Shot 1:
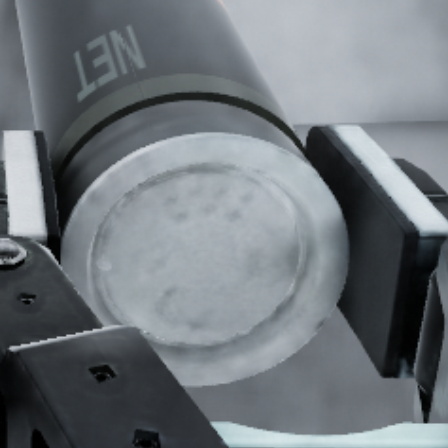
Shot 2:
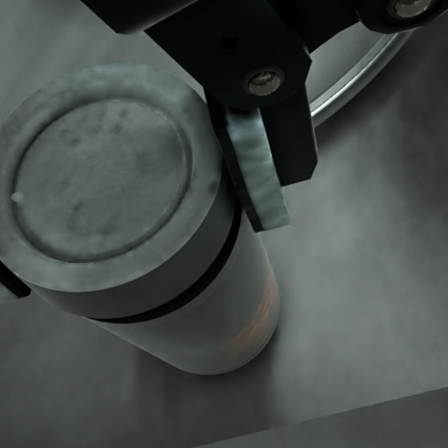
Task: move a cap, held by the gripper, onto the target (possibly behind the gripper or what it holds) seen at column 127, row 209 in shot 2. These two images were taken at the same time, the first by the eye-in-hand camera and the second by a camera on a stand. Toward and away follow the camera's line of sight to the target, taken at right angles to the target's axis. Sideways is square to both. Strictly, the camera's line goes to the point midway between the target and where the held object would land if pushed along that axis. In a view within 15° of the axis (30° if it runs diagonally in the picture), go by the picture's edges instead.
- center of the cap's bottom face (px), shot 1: (183, 224)
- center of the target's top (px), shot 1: (180, 203)
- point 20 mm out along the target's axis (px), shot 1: (208, 290)
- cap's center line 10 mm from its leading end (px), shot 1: (197, 257)
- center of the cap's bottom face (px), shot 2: (118, 204)
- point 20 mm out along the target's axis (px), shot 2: (91, 170)
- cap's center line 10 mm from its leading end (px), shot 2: (99, 176)
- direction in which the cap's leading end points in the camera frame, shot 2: [0.26, 0.45, 0.86]
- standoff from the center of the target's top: 4.6 mm
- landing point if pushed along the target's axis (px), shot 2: (125, 212)
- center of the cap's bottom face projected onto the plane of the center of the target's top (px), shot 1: (177, 206)
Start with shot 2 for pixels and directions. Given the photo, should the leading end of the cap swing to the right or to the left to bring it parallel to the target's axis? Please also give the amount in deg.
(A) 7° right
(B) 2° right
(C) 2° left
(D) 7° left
C
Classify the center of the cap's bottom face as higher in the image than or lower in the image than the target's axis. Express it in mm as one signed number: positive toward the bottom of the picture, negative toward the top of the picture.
0.6
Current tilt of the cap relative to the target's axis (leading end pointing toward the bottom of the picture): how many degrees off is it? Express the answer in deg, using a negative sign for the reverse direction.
9
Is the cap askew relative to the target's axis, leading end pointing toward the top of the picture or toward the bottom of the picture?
down
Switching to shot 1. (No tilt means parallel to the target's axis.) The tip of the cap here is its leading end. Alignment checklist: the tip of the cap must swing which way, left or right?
right
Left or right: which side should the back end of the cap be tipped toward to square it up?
Left
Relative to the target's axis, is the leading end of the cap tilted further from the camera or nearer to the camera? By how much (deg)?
further, 9°
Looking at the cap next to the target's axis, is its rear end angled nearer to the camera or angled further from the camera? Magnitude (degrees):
nearer, 9°
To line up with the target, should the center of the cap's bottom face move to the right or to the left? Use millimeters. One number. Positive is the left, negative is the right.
-0.6
